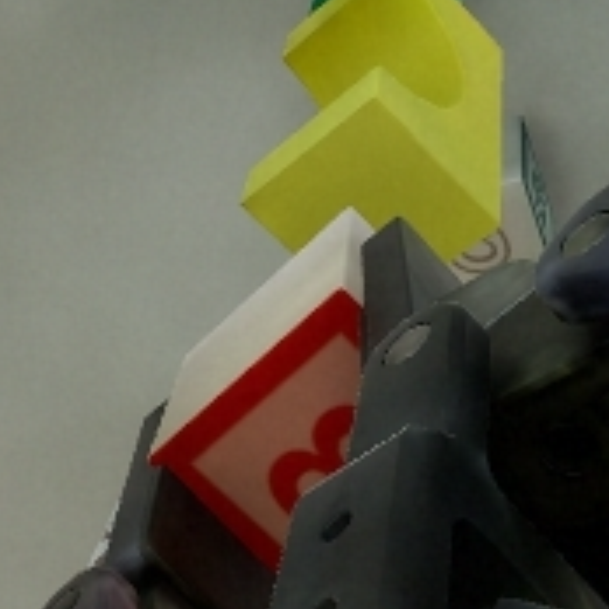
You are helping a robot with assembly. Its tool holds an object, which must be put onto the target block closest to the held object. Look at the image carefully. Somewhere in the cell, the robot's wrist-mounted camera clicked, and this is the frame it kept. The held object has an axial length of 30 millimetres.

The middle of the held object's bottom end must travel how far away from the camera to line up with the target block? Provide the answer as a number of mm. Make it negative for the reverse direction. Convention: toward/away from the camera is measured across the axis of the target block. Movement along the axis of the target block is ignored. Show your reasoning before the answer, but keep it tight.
Leading end at (346, 362), target block at (369, 215)
Gap along the axis ≈ 38.9 mm
Pushed straight on, it lands at (369, 204)
Its miss has a component of 11.0 px closer to the camera
Scale that way ≈ 5.62 px/mm
Offset = 11.0 / 5.62 = 2.0 mm
So: 2.0
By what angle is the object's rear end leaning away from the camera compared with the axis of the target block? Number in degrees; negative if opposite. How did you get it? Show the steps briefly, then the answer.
If it were straight, the object would be seen about 38° from end-on
It's seen about 23° from end-on
Its rear end leans 38 - 23 = 15° closer to the camera, so its leading end points farther from the camera
So: -15
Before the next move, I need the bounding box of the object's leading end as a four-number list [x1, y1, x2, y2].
[182, 203, 511, 506]
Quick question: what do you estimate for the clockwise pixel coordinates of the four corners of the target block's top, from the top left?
(236, 205), (375, 93), (504, 225), (364, 323)
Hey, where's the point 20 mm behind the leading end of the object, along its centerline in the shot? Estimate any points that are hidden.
(340, 429)
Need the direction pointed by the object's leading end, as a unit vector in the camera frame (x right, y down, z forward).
[0.04, -0.40, 0.92]
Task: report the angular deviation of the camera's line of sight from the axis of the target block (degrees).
32
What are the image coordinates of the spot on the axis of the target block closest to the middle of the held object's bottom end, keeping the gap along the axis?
(346, 374)
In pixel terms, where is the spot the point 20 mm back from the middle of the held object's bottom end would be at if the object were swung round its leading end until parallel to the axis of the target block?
(330, 466)
